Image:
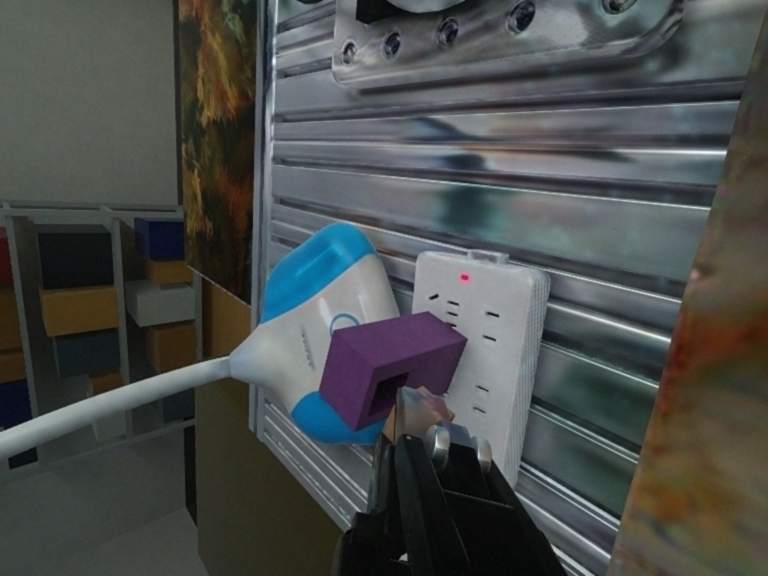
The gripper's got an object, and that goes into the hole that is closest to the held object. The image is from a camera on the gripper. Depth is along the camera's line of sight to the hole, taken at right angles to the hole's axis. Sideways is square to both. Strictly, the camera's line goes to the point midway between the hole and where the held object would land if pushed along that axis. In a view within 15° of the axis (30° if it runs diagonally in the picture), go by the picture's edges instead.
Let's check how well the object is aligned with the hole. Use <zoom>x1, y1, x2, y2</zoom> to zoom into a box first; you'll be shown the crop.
<zoom>340, 350, 440, 450</zoom>
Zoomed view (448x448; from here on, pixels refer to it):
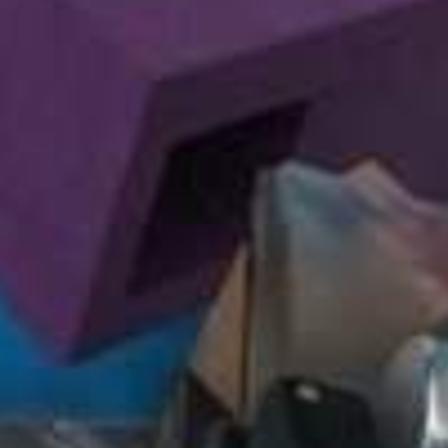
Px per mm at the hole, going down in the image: 9.6
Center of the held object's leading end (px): (280,260)
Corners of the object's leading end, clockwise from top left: (250,223), (372,157), (306,292), (184,366)
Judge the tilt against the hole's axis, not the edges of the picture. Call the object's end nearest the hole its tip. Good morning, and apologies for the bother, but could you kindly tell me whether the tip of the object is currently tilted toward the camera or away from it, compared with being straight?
Toward
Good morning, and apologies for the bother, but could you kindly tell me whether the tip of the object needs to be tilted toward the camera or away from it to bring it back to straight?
Away
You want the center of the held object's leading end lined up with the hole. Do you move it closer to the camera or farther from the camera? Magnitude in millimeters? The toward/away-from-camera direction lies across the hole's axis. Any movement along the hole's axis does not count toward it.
5 mm farther
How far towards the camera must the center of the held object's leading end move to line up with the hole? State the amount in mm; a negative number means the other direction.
-5
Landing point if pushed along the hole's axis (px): (200,183)
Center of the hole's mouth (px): (218,196)
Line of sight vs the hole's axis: 61.8 degrees
